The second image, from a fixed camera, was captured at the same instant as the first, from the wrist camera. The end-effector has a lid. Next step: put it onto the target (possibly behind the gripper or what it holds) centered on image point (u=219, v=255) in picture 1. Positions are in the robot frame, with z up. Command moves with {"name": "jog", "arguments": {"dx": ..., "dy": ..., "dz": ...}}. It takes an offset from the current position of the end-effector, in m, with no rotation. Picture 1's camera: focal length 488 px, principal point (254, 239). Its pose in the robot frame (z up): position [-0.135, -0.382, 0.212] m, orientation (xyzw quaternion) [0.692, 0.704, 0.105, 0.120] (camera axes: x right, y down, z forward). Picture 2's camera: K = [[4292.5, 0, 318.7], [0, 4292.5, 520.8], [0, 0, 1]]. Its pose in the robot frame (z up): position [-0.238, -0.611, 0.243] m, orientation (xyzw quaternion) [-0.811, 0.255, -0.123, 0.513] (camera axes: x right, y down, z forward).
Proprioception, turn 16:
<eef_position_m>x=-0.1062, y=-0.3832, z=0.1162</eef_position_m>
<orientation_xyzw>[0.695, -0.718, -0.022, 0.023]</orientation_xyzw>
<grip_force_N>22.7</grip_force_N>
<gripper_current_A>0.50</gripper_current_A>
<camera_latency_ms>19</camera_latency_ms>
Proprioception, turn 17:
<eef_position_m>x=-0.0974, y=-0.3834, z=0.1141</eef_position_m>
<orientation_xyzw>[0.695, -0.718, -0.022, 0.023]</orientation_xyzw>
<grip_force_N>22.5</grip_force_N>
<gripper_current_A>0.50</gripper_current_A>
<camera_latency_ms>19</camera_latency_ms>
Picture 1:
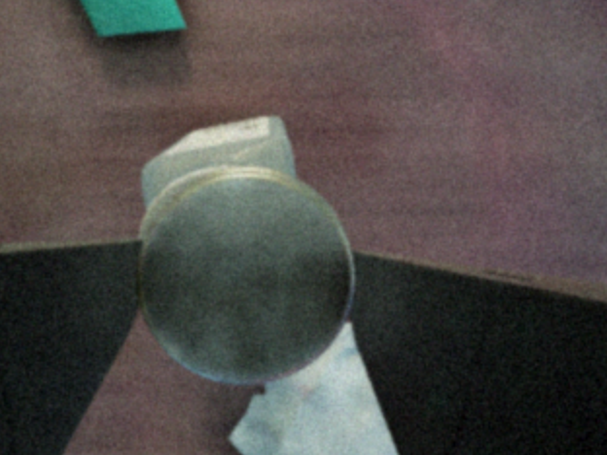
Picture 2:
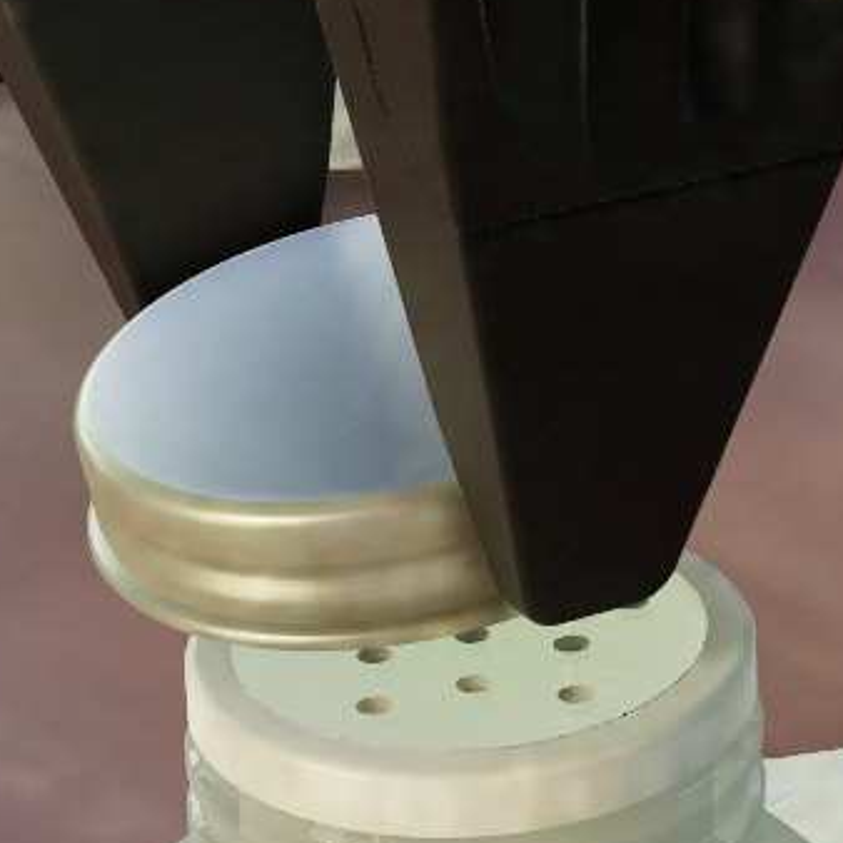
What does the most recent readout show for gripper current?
0.50 A
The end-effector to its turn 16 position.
{"name": "jog", "arguments": {"dx": -0.0088, "dy": 0.0002, "dz": 0.0021}}
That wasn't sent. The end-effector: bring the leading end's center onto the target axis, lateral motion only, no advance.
{"name": "jog", "arguments": {"dx": 0.0002, "dy": -0.0067, "dz": 0.0000}}
